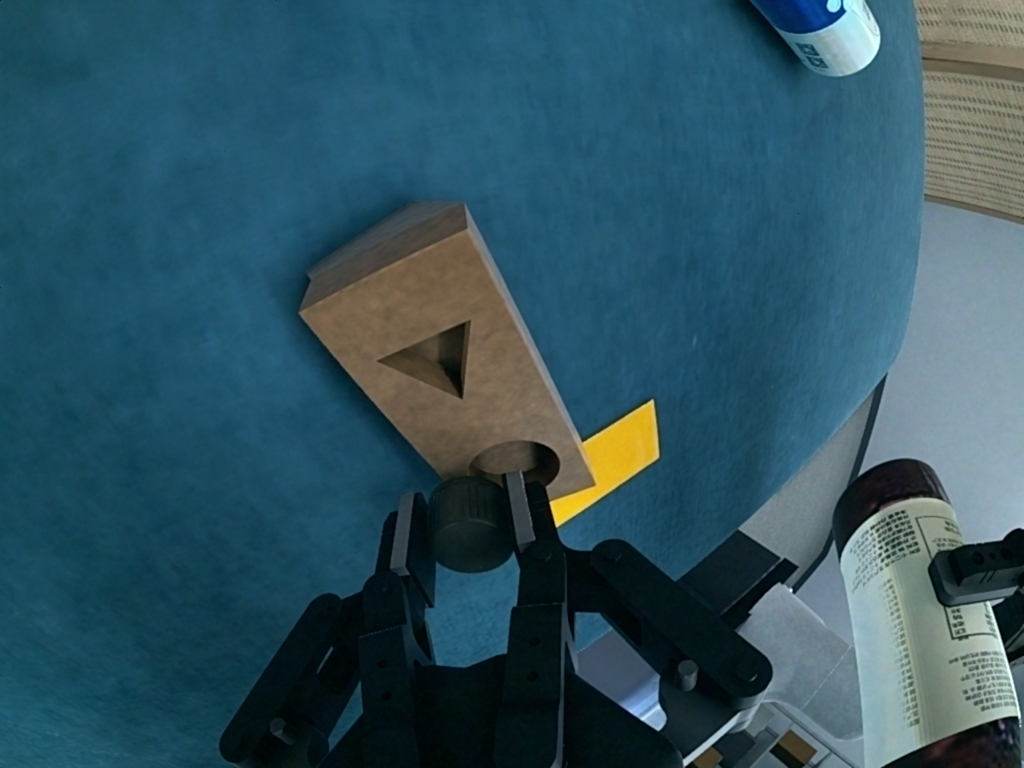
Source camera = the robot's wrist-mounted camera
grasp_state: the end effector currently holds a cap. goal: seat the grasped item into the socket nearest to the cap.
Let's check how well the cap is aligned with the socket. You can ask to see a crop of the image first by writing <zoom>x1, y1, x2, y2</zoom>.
<zoom>250, 320, 570, 640</zoom>
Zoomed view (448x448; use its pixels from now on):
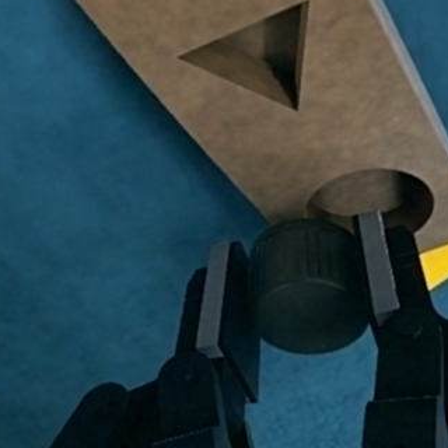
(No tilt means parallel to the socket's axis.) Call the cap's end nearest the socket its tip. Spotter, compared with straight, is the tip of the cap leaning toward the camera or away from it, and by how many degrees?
Away from the camera, 11°
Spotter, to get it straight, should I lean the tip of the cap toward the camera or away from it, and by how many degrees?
Toward the camera, 11°
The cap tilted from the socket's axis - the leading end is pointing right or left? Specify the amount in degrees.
right, 1°
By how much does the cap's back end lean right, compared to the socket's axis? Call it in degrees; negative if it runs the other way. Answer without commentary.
-1
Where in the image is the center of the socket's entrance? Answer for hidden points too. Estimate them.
(370, 212)
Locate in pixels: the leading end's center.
(307, 261)
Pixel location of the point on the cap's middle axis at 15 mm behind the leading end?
(309, 306)
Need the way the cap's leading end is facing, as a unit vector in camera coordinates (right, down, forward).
[-0.10, -0.53, 0.84]
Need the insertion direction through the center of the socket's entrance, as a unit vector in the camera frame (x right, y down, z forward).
[-0.13, -0.68, 0.72]
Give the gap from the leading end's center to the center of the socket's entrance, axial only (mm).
12.2 mm
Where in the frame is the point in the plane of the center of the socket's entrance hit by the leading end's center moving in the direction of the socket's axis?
(303, 223)
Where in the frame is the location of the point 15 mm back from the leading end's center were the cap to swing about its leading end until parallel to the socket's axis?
(312, 312)
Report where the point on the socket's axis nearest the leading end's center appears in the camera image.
(376, 250)
